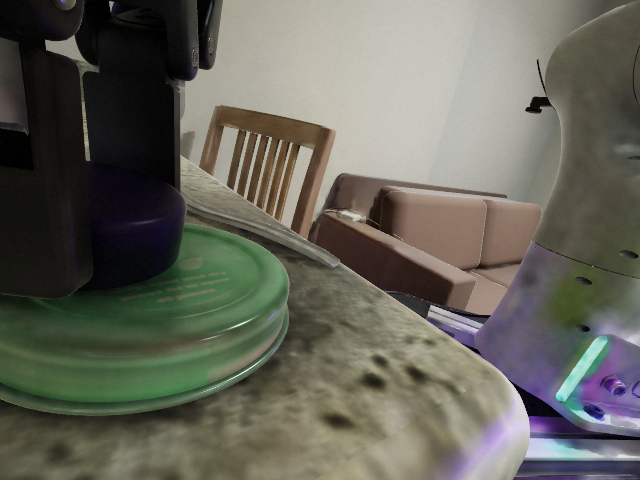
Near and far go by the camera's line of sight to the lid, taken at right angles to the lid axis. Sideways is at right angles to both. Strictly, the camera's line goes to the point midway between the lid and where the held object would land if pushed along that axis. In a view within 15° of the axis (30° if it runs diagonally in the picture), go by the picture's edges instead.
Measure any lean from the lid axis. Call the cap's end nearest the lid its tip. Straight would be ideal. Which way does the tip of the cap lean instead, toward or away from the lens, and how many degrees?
Away from the lens, 6°
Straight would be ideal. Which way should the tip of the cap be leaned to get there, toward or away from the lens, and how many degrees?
Toward the lens, 6°
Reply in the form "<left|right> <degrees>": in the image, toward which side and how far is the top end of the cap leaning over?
right 3
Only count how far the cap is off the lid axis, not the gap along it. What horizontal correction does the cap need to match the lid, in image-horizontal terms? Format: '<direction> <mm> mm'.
right 14.5 mm
